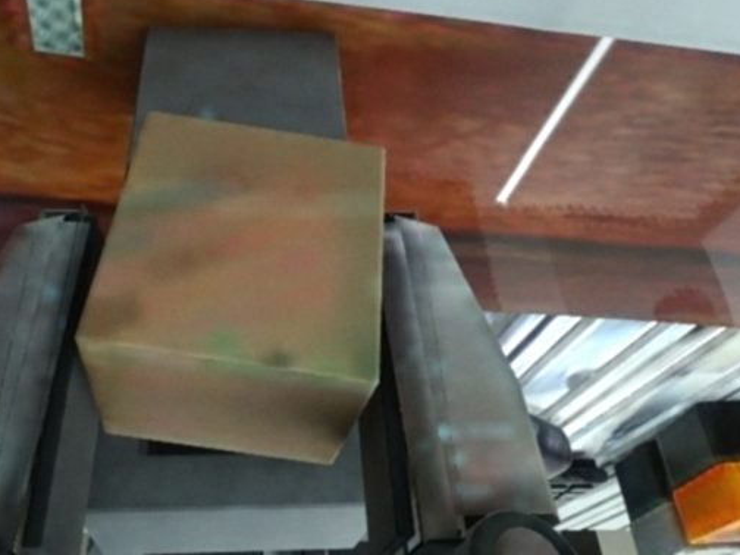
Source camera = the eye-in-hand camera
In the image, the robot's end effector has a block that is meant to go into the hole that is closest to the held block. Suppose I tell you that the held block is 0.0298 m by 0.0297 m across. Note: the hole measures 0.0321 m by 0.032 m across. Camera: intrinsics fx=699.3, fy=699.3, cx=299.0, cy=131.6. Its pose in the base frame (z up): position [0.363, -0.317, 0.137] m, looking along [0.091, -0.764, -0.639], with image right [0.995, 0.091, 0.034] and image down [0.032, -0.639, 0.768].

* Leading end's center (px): (236, 339)
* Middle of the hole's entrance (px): (237, 359)
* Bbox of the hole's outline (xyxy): [137, 277, 332, 455]
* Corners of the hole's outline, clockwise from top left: (155, 277), (320, 279), (332, 452), (137, 455)
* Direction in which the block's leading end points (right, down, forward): [-0.12, 0.63, 0.77]
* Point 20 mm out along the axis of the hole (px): (240, 309)
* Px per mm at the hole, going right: 5.6
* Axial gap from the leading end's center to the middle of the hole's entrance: 27.0 mm
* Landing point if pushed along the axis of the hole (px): (233, 404)

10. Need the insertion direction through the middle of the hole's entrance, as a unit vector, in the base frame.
[0.00, -1.00, 0.00]

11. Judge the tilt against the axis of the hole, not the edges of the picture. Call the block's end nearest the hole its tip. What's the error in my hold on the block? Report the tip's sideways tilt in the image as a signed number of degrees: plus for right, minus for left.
-2°

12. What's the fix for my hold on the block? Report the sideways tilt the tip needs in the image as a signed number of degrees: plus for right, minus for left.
2°

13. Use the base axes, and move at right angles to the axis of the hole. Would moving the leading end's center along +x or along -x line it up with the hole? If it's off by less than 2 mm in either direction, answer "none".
none

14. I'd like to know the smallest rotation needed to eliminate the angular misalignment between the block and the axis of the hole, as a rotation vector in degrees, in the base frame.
[-1, 0, 2]

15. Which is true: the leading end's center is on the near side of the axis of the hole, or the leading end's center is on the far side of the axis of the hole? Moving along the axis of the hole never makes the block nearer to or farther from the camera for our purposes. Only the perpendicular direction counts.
Near side

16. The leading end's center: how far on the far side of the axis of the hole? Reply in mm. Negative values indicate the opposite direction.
-8.1

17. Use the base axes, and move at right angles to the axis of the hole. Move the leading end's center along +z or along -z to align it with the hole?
-z

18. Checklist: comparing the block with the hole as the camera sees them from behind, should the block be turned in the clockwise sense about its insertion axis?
No

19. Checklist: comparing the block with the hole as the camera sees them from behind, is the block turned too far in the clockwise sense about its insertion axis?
Yes

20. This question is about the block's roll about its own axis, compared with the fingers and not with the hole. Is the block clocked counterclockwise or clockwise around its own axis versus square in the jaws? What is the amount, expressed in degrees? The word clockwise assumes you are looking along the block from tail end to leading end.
8° clockwise
